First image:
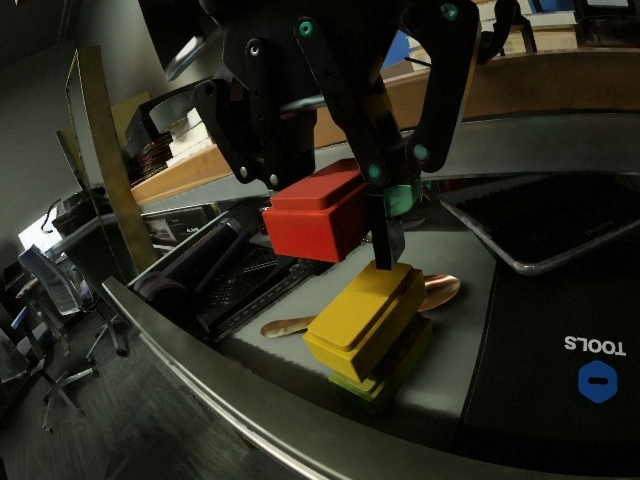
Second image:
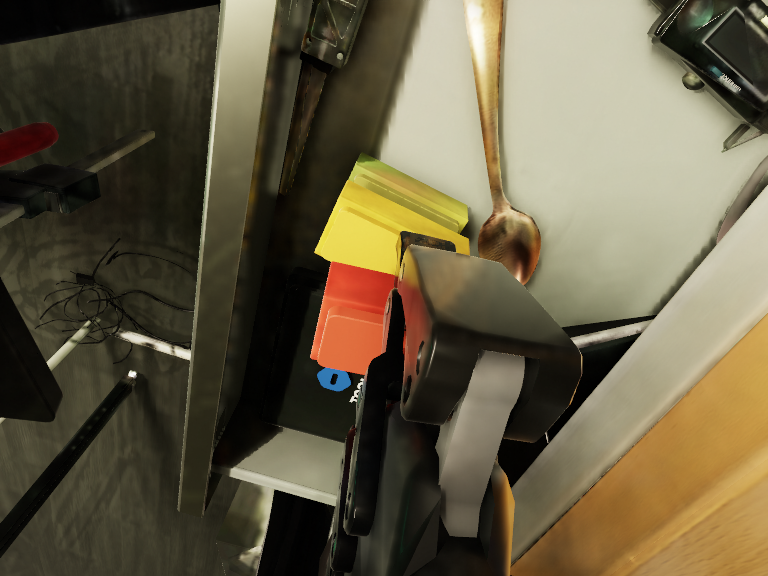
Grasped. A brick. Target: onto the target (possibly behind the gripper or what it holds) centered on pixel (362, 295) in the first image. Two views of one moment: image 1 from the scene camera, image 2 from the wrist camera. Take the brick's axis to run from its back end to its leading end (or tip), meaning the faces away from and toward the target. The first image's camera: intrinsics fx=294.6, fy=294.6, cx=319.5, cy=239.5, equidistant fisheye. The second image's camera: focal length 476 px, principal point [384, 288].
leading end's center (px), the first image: [344, 223]
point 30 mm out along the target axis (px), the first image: [344, 245]
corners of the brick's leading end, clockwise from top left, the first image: [274, 254], [347, 198], [400, 198], [340, 264]
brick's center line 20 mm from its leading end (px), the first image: [336, 181]
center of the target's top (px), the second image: [389, 261]
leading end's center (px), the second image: [406, 310]
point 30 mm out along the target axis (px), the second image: [380, 301]
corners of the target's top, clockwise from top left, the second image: [340, 207], [463, 266], [433, 310], [317, 256]
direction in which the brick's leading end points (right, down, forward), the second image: [0.05, -0.66, 0.75]
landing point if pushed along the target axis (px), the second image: [413, 262]
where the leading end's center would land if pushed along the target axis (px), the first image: [365, 282]
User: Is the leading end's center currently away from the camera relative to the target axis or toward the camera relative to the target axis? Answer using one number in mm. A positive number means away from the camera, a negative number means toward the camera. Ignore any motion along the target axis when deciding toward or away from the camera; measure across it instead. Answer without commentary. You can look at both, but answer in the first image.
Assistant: 9.9
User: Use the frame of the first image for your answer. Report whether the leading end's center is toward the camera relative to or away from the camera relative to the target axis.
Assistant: away
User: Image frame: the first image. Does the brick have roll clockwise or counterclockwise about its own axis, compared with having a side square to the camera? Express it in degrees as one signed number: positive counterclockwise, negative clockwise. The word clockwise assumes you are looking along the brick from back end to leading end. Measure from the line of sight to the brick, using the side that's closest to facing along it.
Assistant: -34
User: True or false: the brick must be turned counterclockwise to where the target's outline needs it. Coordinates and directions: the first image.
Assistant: False
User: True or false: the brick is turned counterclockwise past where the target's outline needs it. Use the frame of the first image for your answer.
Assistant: True
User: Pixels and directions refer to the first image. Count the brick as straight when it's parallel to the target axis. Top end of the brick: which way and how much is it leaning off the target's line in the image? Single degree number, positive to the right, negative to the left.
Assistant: 8°
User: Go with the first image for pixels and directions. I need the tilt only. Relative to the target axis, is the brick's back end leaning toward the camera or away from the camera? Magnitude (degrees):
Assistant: away, 1 deg
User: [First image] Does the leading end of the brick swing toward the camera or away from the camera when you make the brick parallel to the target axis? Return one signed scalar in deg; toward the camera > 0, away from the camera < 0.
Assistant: -1
